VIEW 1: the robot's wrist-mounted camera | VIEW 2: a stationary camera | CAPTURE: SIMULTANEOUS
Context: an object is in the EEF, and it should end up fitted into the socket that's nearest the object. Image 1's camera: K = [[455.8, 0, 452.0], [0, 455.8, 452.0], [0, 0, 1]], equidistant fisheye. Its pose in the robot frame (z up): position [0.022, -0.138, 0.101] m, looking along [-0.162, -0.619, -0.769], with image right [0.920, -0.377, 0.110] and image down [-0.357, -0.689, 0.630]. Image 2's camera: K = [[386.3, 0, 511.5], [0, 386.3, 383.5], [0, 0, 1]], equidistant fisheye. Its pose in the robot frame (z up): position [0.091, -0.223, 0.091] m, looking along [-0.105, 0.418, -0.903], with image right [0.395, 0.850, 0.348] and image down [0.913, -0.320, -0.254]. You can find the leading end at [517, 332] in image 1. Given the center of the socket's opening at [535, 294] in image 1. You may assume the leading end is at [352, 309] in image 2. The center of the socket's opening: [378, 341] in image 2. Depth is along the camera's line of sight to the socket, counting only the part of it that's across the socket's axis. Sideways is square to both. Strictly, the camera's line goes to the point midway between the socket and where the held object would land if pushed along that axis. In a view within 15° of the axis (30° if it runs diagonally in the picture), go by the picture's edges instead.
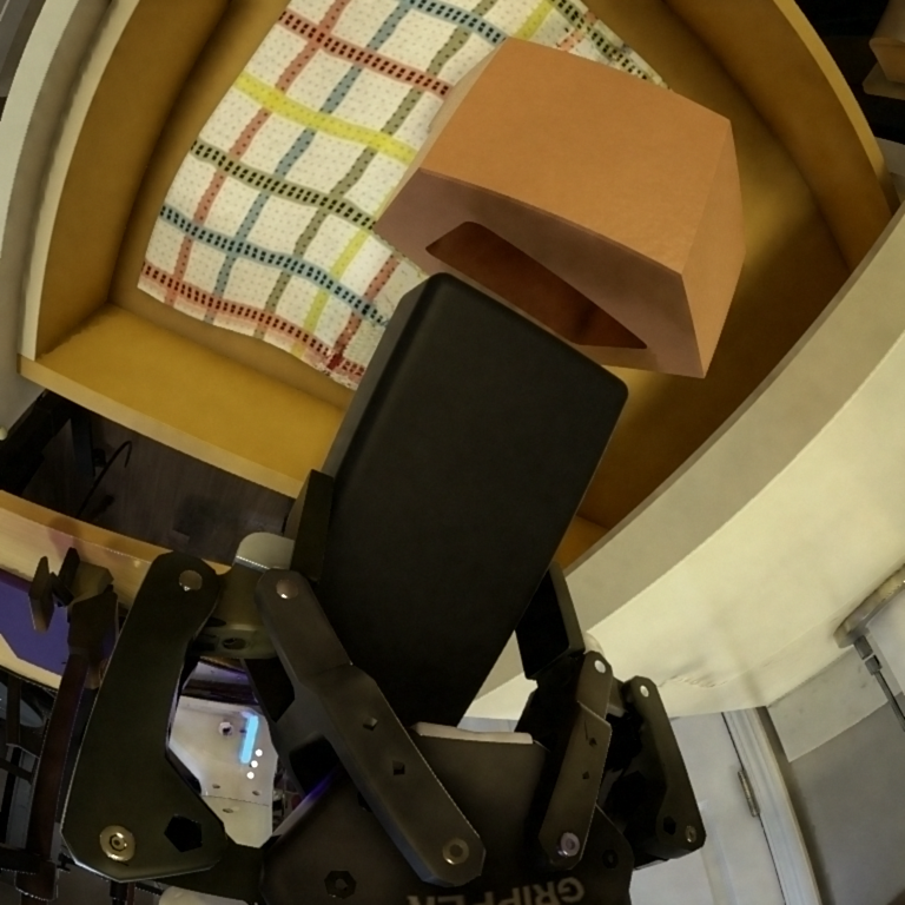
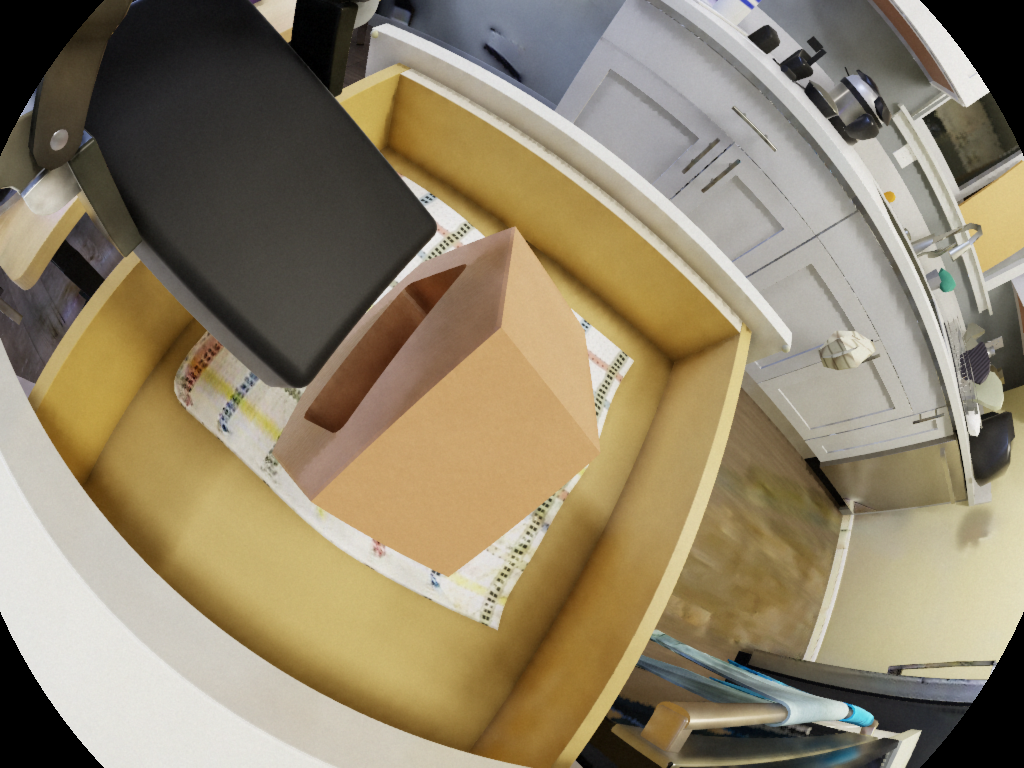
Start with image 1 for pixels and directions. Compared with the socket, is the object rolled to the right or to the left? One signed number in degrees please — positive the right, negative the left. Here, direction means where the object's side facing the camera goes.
-3
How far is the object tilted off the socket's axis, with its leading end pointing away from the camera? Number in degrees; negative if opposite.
1
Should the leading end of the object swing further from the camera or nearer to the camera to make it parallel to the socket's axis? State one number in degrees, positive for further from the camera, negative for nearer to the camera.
-1
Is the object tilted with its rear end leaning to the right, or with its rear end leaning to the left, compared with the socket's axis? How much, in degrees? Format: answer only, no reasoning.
Right, 1°
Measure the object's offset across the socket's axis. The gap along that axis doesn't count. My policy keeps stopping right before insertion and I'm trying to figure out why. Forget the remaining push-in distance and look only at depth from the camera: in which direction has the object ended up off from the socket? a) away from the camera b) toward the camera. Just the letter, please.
b
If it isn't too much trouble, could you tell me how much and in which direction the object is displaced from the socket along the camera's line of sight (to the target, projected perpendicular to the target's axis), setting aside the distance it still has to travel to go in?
2.3 mm toward the camera
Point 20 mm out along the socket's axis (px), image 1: [511, 344]
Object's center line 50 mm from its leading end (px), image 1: [453, 468]
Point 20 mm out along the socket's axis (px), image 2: [341, 304]
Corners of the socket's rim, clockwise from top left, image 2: [407, 284], [471, 261], [337, 435], [301, 417]
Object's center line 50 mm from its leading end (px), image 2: [257, 207]
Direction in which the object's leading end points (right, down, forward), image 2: [0.54, 0.62, 0.57]
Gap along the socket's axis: 15.9 mm
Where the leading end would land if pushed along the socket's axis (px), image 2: [382, 339]
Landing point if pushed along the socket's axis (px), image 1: [536, 292]
